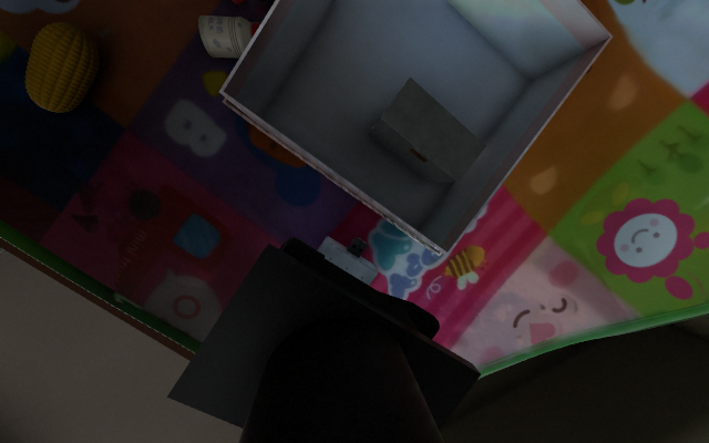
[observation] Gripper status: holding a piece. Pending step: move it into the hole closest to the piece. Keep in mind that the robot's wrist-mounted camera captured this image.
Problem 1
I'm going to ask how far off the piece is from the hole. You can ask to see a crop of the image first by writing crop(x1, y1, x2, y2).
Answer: crop(280, 110, 490, 320)
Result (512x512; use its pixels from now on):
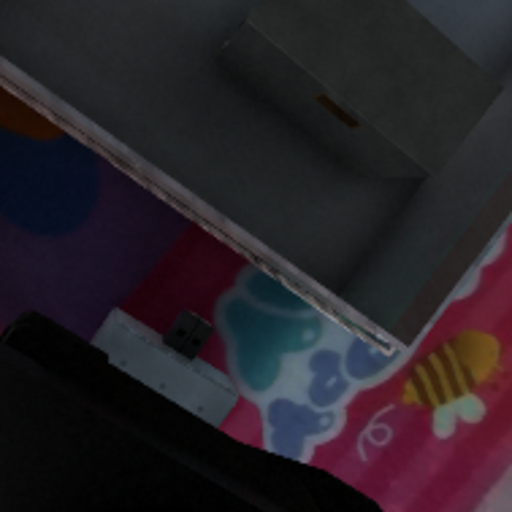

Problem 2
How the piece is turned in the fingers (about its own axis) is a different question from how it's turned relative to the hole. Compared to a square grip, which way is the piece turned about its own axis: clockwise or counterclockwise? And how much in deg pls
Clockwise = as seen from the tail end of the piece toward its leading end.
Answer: Unclear from this view: somewhere between 17° clockwise and 18° counterclockwise. I'd look again from closer, or from another side.

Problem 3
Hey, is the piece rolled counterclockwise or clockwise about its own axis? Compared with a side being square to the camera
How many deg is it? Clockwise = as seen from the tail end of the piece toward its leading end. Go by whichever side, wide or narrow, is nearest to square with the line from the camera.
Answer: Can't tell exactly from this view: somewhere between 22° clockwise and 13° counterclockwise. I'd look again from closer, or from another side.

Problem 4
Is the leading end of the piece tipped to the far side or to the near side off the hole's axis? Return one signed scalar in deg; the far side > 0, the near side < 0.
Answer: -1

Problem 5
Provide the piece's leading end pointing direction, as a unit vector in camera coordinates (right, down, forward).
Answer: [0.56, -0.82, -0.08]

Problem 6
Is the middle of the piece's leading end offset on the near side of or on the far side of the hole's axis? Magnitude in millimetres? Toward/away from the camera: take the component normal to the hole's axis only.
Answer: Unclear from this view: probably between 12 mm to the near side and 1 mm to the near side. I'd look again from closer, or from another side.

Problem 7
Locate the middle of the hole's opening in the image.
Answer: (337, 111)

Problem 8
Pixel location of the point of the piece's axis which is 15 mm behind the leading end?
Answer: (173, 355)

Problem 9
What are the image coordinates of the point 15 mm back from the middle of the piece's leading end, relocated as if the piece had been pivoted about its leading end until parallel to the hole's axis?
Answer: (172, 354)

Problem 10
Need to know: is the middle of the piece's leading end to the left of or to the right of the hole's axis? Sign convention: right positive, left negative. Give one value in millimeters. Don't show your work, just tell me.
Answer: +4

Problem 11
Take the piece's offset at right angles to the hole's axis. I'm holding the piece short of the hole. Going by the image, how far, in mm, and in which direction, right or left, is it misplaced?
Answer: 4 mm, right

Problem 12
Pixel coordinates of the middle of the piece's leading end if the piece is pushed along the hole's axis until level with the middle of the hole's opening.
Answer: (348, 115)

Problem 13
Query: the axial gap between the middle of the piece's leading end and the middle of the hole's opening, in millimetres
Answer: 79

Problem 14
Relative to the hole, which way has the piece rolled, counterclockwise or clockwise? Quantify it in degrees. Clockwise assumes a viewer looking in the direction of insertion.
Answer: Unclear from this view: somewhere between 19° clockwise and 17° counterclockwise. A closer look or another angle would help.
